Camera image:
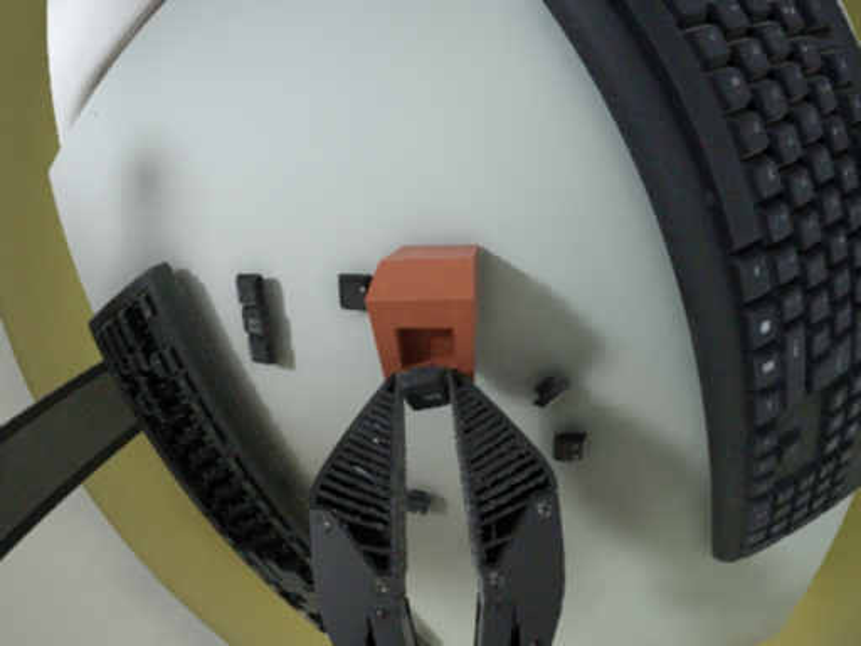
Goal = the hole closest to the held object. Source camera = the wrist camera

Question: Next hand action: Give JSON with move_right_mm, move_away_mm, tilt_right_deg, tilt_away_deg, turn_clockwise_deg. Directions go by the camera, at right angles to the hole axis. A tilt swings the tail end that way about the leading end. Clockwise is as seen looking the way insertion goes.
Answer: {"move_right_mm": -1.1, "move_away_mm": -10.3, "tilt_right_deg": -8, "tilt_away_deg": 1, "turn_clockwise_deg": 8}
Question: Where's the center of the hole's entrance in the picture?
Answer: [425, 349]
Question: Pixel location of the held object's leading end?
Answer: [425, 375]
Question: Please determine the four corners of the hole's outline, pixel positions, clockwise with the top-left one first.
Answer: [394, 328], [452, 327], [455, 368], [402, 368]
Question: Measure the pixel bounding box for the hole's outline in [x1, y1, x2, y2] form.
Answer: [394, 327, 455, 368]
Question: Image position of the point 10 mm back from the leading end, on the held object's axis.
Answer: [426, 396]
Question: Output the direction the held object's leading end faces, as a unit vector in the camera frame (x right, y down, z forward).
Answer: [-0.05, -0.64, 0.77]
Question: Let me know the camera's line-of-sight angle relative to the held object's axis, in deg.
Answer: 47.9 degrees
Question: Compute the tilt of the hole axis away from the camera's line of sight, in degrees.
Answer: 44.2 degrees
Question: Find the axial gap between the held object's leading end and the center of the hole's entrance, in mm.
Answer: 3.1 mm
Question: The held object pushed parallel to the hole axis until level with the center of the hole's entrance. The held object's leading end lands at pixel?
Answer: [426, 369]
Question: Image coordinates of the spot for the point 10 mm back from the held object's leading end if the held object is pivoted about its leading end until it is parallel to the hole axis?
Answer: [422, 396]
